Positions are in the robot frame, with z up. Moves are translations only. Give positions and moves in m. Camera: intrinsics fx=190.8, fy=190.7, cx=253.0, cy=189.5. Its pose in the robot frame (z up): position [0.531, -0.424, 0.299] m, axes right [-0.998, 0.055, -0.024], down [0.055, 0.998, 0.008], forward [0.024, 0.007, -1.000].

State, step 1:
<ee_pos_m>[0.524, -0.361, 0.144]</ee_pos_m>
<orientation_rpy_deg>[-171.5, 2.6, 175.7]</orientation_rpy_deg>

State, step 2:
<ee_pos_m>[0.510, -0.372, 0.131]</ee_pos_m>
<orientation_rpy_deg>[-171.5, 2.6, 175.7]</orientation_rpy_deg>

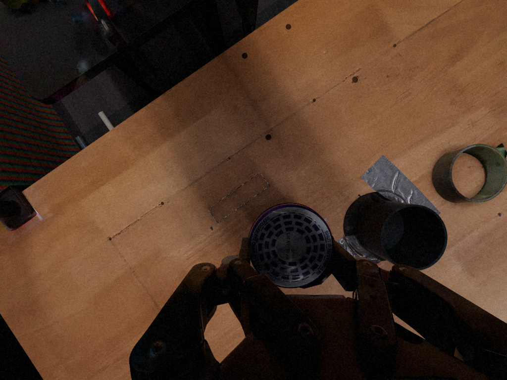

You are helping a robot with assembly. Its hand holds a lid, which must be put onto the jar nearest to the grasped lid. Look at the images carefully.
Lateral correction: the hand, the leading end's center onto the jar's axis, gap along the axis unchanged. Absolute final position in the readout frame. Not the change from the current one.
[0.496, -0.358, 0.131]
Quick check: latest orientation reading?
[-171.5, 2.6, 175.7]
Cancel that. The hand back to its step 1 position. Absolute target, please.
[0.524, -0.361, 0.144]
